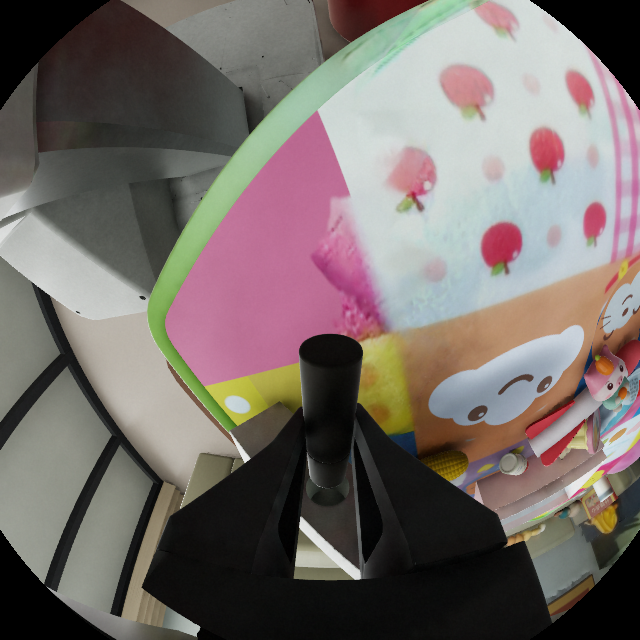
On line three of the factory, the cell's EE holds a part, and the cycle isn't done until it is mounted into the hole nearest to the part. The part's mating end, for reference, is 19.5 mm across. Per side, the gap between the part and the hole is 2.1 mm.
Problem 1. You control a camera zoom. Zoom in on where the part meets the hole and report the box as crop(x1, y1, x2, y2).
crop(230, 340, 440, 550)
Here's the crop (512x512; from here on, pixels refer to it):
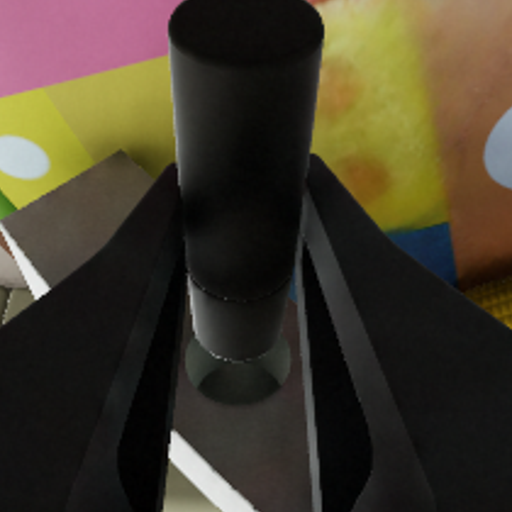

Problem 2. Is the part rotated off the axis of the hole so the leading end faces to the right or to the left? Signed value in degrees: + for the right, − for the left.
-1.7

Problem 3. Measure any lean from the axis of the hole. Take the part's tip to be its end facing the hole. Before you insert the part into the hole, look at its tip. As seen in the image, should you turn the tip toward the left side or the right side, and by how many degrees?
The right side, 1.7 degrees

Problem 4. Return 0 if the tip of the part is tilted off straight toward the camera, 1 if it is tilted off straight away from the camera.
0

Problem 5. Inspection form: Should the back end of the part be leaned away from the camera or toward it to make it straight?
The back end should be leaned 5.2° toward the camera.

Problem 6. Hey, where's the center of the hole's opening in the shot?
[238, 358]

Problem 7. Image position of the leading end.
[238, 326]

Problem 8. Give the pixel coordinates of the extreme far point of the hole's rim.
[236, 314]

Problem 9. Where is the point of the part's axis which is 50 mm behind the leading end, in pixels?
[242, 156]

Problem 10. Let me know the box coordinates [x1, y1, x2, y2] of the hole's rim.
[184, 314, 291, 405]

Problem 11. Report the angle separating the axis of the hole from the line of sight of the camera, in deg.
22.9°

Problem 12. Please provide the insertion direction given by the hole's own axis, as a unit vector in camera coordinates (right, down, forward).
[0.03, 0.86, 0.51]

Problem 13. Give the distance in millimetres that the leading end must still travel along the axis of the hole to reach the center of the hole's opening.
17.2 mm

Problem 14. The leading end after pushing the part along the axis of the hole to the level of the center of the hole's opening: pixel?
[238, 357]

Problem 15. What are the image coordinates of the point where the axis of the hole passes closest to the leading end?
[237, 327]
